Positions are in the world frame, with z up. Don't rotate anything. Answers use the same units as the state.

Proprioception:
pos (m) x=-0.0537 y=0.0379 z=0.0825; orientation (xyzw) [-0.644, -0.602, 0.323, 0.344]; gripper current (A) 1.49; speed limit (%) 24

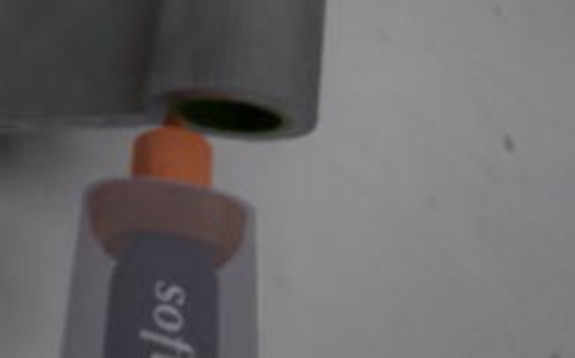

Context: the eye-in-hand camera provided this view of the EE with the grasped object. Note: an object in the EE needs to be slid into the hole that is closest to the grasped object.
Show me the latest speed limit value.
24%

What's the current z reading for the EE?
0.0825 m
